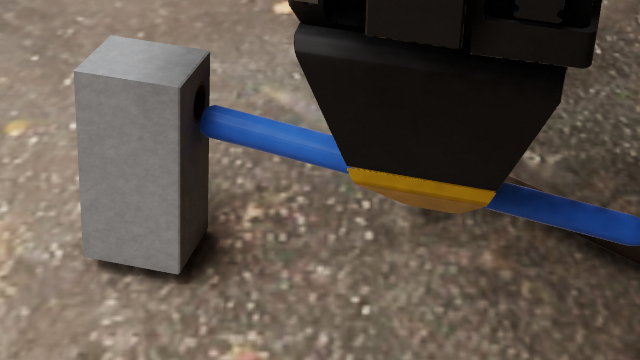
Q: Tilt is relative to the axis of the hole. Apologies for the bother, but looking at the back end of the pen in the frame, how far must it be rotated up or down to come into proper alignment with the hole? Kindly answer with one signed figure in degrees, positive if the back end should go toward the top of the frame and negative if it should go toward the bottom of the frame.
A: +5°

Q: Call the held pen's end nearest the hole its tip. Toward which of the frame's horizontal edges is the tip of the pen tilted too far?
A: Toward the top edge

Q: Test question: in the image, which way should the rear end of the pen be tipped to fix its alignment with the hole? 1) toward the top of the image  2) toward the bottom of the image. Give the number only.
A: 1

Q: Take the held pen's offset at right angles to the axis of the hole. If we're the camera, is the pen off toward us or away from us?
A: away from us

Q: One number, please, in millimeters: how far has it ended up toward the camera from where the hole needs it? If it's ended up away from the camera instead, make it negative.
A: -2.5 mm

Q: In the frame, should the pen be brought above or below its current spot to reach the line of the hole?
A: Above

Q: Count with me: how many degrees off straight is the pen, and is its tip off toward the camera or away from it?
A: 3 degrees, toward the camera.
